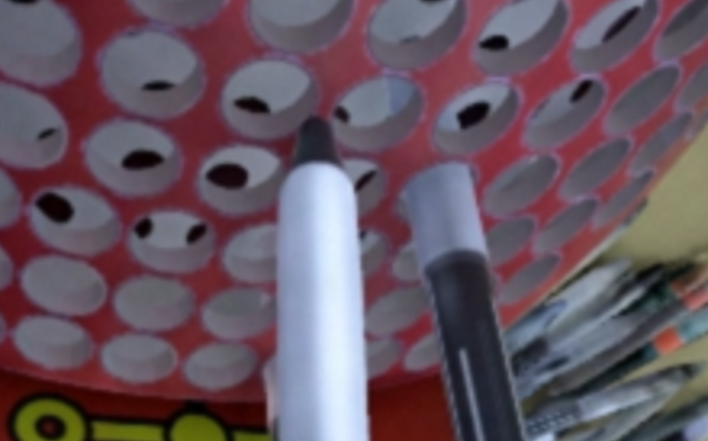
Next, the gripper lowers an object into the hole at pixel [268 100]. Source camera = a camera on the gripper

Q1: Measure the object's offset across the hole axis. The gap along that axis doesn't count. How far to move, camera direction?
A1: 2.7 mm toward the camera.
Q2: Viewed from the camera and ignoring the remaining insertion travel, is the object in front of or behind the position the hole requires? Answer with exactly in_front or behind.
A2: behind
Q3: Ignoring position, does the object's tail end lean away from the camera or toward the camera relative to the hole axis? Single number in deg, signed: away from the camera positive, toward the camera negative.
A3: 1
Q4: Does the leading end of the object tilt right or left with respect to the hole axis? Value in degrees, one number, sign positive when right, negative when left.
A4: 6
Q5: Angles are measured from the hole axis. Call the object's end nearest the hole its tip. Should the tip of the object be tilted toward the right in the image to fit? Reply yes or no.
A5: no
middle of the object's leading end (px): [315, 122]
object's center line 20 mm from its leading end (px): [317, 234]
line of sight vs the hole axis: 41°
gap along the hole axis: 2.9 mm
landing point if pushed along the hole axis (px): [312, 107]
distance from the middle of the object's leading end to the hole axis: 6.5 mm
